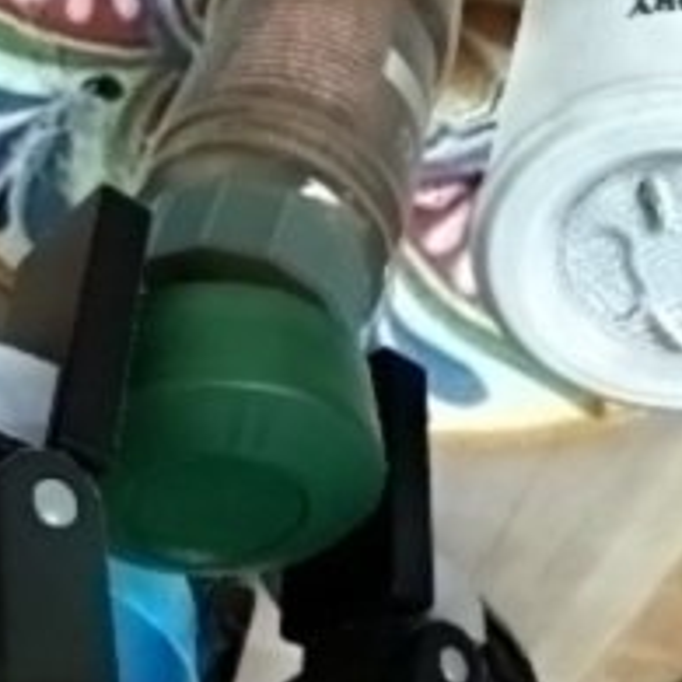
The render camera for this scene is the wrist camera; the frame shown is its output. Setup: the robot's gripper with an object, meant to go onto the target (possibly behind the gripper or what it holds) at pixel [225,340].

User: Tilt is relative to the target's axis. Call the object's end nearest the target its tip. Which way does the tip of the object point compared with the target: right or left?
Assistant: Left
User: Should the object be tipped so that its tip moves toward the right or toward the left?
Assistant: Its tip should move toward the right.
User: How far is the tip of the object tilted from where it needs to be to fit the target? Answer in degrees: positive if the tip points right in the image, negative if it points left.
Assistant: -15°
